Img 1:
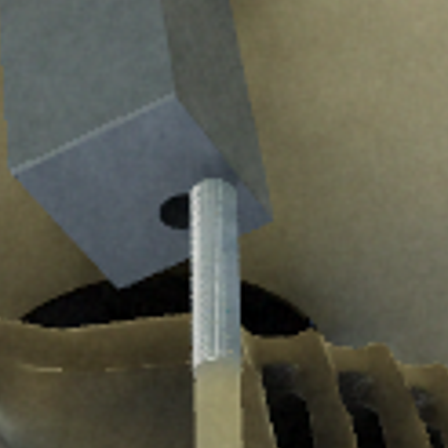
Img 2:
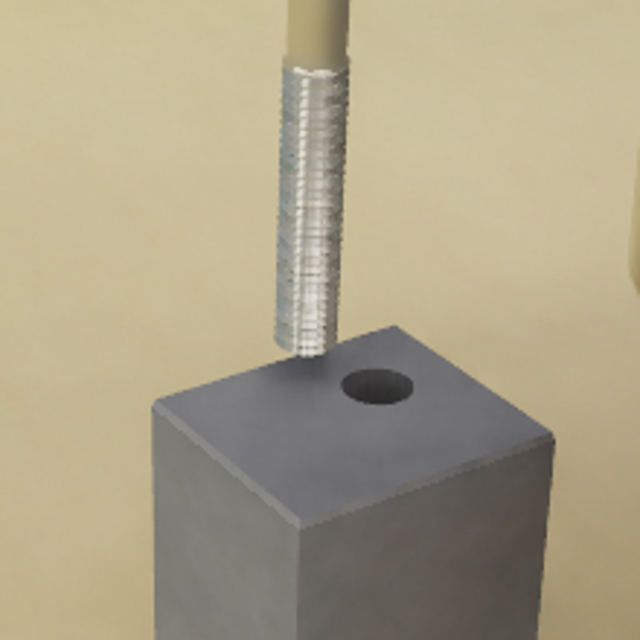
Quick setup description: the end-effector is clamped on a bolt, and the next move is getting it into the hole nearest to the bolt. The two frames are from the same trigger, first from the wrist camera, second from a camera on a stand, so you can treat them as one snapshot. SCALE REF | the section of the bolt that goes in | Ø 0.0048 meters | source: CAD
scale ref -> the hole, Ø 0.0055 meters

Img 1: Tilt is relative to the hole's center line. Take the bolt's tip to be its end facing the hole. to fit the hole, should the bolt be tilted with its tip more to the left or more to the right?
left
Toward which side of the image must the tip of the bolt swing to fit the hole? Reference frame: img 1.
Left
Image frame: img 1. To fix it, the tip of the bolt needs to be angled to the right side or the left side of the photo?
It needs to be angled to the left side.
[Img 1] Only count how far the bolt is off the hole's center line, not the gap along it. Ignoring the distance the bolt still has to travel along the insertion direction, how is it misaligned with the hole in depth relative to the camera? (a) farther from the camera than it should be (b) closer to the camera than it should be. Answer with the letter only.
b
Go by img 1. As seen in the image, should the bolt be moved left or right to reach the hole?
Left
